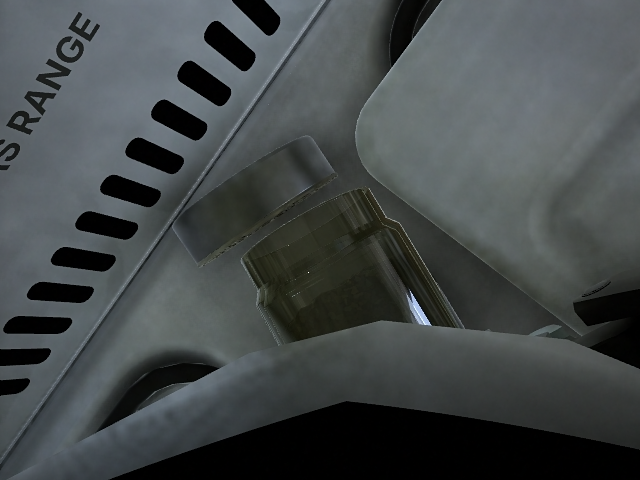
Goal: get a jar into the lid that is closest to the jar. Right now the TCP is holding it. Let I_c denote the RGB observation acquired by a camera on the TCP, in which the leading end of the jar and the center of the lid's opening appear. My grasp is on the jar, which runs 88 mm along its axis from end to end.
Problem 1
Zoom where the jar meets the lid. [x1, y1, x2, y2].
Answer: [100, 50, 400, 350]
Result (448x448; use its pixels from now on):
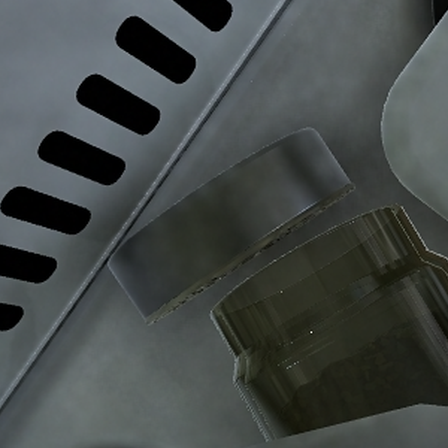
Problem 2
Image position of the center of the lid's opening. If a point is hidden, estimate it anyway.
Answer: x=251, y=256
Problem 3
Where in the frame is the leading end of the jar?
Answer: x=305, y=260
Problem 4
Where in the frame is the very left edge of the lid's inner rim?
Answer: x=157, y=319
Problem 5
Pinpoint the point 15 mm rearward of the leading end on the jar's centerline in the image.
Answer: x=347, y=331
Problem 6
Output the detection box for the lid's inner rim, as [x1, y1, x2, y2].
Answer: [157, 193, 342, 319]
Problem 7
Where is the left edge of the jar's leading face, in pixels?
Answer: x=210, y=316
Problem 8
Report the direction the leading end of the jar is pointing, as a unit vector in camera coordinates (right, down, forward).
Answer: [-0.50, -0.86, 0.11]
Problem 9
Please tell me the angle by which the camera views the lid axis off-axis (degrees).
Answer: 89
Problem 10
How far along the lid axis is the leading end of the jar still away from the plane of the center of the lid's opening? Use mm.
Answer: 6.4 mm
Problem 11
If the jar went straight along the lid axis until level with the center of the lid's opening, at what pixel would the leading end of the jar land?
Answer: x=286, y=232
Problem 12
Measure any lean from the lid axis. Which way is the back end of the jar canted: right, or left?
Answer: It's canted left.
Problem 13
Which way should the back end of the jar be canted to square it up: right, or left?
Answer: It should be canted right.
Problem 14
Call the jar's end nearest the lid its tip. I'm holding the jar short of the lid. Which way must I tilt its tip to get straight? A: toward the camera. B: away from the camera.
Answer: A
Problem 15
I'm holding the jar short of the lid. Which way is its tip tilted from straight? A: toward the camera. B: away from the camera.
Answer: B
